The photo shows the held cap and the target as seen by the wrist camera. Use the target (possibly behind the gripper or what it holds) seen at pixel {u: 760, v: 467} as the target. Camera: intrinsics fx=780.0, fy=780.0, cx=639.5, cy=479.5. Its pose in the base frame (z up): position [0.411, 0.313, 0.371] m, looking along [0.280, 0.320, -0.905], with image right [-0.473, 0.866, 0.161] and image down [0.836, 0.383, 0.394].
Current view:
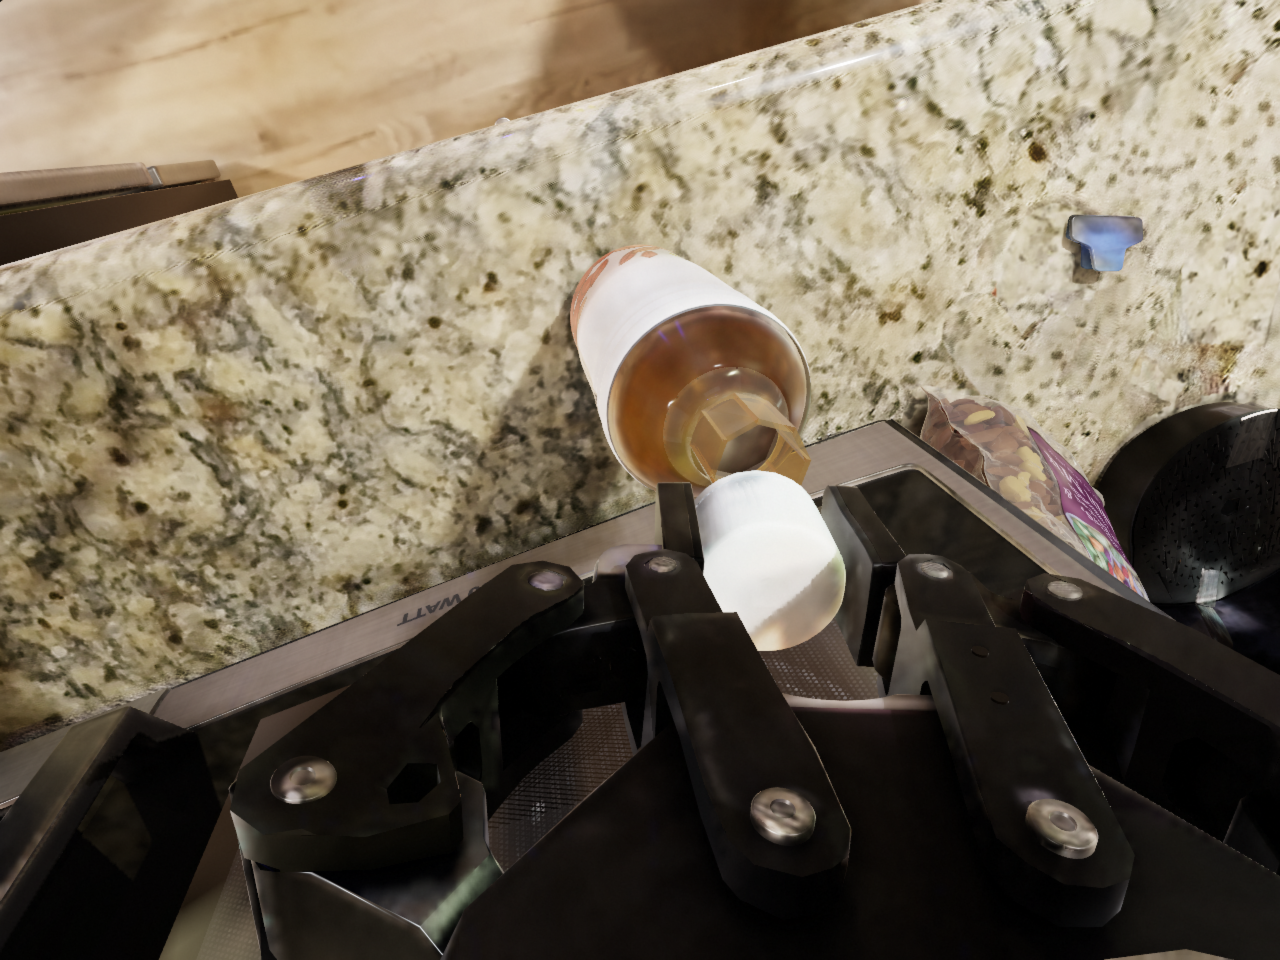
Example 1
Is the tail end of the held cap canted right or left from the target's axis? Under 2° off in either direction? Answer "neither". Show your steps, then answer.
Leading end at (751, 533)
20 mm back along its center line: (765, 583)
If it were straight, that would be at (781, 579)
The difference has a component of 15.4 px left
At about 4.92 px/mm, that's 15.4 / 4.92 = 3.1 mm
Its tail end leans asin(3.1 / 20) = 9° that way, so its leading end points right
Answer: left

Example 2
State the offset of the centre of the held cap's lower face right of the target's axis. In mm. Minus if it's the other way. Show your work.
Leading end at (751, 533), target at (760, 467)
Gap along the axis ≈ 19.8 mm
Pushed straight on, it lands at (727, 495)
Its miss has a component of 31.3 px left
Scale that way ≈ 4.02 px/mm
Offset = 31.3 / 4.02 = 7.8 mm
Answer: -7.8

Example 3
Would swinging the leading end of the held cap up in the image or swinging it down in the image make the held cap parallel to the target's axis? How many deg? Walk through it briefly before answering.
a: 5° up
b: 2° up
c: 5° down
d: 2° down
Leading end at (751, 533)
20 mm back along its center line: (765, 583)
If it were straight, that would be at (781, 579)
The difference has a component of 3.0 px down in the image
At about 4.42 px/mm, that's 3.0 / 4.42 = 0.7 mm
Its tail end leans asin(0.7 / 20) = 2° that way, so its leading end points up in the image
Answer: d

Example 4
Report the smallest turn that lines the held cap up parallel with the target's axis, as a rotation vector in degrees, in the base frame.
[-7, -6, 0]

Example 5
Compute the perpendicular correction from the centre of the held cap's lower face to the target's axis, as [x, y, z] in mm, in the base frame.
[-9.7, 3.5, 0.0]

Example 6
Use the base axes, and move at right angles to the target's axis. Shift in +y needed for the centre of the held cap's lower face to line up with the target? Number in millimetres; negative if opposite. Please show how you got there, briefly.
Move right ≈ 7.8 mm, along [-0.48, 0.88, 0.00]
Move down in the image ≈ -6.8 mm, along [0.88, 0.48, 0.00]
y: 7.8 × 0.88 + -6.8 × 0.48 = 3.6 mm
Answer: 3.6

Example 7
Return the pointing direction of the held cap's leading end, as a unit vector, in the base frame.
[-0.11, 0.12, -0.99]

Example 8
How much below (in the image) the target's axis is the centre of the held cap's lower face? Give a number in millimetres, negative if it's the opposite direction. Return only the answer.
6.8

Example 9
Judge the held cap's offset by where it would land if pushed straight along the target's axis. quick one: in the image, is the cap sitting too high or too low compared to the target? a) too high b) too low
b

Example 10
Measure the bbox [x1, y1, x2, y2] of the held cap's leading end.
[682, 470, 820, 591]

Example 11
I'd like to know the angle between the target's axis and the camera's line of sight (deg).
29

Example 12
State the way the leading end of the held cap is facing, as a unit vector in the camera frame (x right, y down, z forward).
[0.00, -0.43, 0.90]

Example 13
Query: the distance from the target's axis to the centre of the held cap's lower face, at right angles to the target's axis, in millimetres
10.4
